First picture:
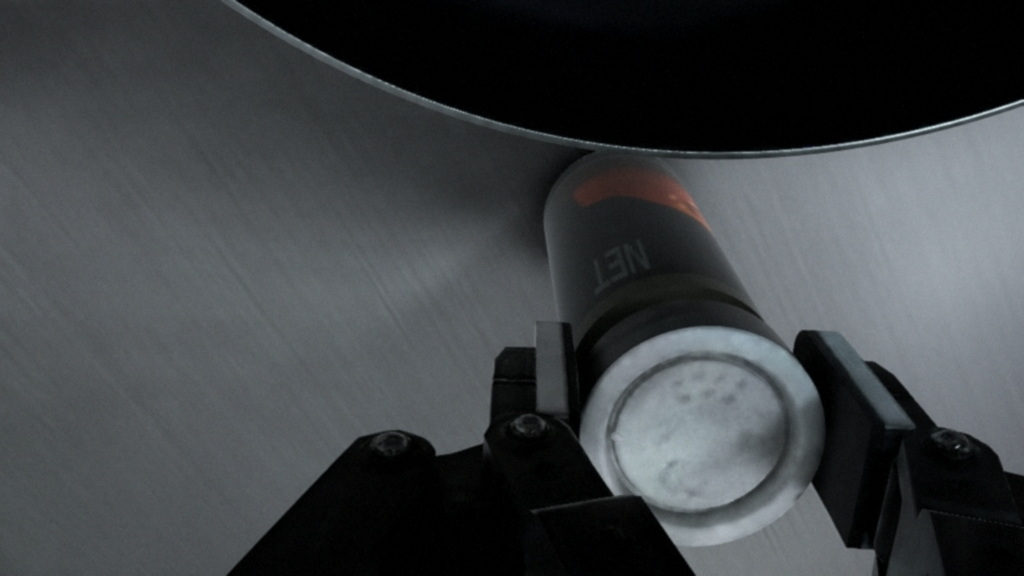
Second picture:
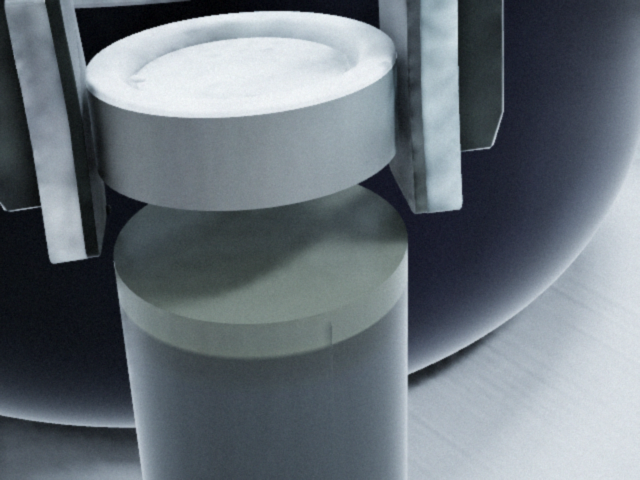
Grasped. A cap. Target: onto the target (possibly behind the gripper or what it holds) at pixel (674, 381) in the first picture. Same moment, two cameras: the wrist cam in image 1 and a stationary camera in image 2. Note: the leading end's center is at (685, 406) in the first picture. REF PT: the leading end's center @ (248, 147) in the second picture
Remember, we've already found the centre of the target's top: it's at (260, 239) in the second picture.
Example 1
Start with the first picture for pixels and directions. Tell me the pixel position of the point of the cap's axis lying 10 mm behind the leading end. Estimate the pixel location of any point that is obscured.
(697, 434)
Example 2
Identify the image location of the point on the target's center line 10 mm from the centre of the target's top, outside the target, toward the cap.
(684, 410)
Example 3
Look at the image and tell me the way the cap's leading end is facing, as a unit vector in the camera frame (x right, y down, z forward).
[-0.01, -0.34, 0.94]
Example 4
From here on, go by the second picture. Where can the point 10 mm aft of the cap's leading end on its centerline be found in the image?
(241, 76)
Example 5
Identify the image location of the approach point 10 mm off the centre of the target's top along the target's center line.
(255, 175)
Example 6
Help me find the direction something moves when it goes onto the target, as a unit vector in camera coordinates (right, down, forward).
[0.04, 0.85, 0.52]
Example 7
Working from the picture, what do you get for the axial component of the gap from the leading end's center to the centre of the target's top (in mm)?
13 mm
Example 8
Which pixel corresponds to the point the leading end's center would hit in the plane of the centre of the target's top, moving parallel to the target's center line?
(254, 230)
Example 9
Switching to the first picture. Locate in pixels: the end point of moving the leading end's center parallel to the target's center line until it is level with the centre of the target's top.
(673, 368)
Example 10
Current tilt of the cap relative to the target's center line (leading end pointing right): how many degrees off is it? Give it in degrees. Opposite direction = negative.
-1.6
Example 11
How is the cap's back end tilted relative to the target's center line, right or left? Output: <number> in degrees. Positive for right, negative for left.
1.6
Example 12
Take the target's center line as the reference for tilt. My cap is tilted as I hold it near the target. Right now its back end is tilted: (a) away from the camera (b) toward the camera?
b
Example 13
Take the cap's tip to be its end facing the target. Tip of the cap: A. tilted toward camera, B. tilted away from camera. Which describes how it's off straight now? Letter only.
B
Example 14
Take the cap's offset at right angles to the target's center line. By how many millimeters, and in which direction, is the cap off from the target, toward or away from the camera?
3 mm toward the camera
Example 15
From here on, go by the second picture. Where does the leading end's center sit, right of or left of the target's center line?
left
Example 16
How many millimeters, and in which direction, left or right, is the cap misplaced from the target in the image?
1 mm, left
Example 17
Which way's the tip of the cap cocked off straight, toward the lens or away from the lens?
Toward
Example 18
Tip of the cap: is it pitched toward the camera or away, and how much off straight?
Toward, 5.3°
